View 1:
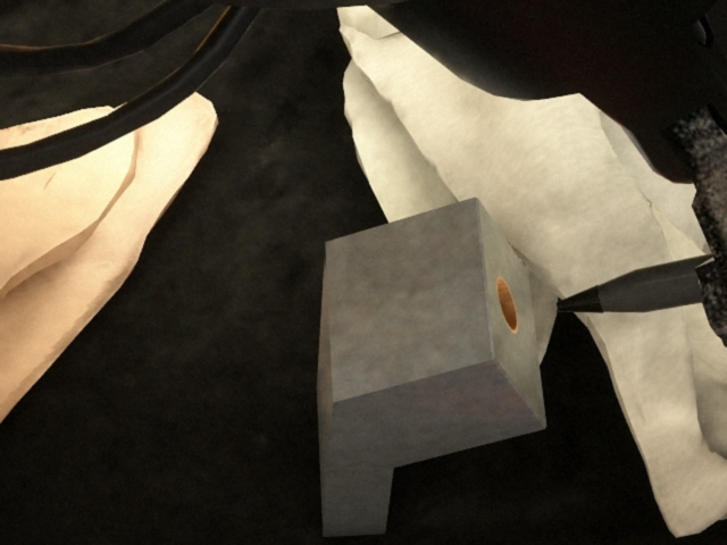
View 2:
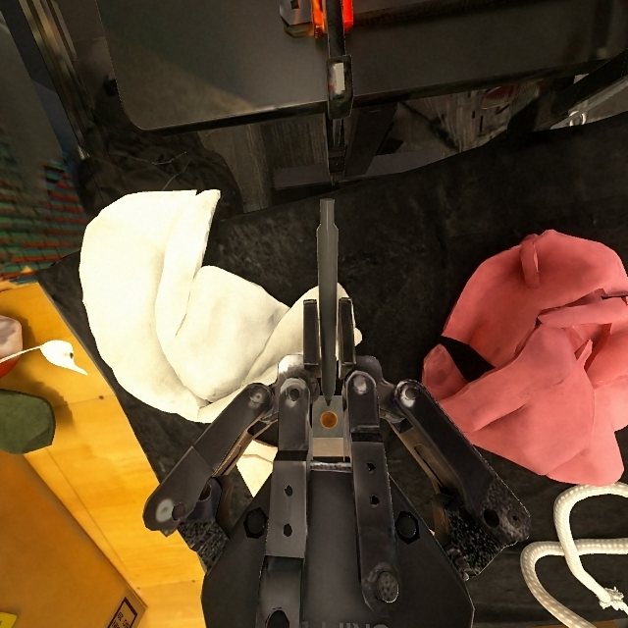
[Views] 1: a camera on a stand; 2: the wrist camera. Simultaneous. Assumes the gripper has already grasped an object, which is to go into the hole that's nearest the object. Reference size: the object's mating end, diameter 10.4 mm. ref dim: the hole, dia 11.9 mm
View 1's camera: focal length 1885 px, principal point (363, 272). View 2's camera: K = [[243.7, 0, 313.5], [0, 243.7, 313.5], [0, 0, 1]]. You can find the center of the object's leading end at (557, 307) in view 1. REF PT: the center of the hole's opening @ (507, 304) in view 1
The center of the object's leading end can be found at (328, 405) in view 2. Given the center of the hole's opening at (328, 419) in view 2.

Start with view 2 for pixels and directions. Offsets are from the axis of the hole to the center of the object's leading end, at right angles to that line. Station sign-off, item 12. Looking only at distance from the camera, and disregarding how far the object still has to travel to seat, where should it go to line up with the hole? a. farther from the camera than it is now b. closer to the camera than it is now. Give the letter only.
b
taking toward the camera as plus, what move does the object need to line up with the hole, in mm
+6.7 mm
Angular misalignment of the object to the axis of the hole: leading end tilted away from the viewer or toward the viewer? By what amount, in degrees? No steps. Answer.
8° toward
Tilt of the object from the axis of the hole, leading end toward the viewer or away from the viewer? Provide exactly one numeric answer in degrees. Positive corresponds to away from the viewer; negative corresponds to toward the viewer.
-8
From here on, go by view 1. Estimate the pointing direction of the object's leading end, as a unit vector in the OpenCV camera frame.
[-0.96, 0.19, 0.20]
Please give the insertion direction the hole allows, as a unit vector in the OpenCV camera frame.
[-0.91, 0.27, 0.31]
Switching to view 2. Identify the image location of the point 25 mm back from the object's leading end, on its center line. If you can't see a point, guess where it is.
(328, 383)
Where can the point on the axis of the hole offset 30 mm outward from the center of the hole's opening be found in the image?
(329, 399)
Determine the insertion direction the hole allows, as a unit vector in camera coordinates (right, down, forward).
[0.04, 0.74, 0.67]
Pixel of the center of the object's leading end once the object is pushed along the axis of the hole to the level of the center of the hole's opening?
(328, 411)
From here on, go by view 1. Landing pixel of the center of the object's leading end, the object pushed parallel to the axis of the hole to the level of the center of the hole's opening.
(517, 318)
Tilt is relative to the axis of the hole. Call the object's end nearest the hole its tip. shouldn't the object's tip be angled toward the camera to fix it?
no
